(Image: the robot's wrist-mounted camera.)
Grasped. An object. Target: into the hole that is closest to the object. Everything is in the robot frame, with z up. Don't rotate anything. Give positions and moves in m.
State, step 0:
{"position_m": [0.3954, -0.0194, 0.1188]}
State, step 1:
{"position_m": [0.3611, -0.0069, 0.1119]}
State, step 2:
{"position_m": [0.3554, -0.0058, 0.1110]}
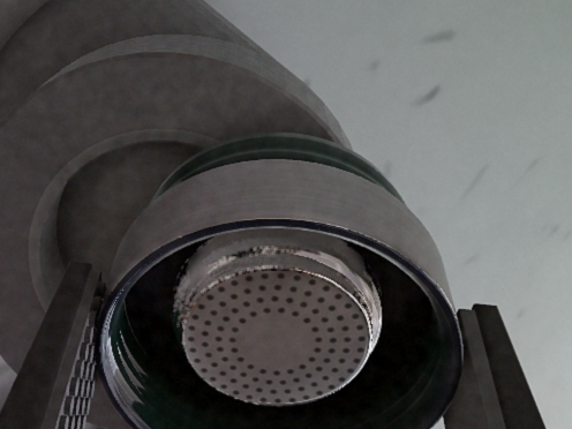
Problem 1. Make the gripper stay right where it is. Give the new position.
[0.3554, -0.0058, 0.1110]
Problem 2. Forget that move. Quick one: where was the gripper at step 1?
[0.3611, -0.0069, 0.1119]
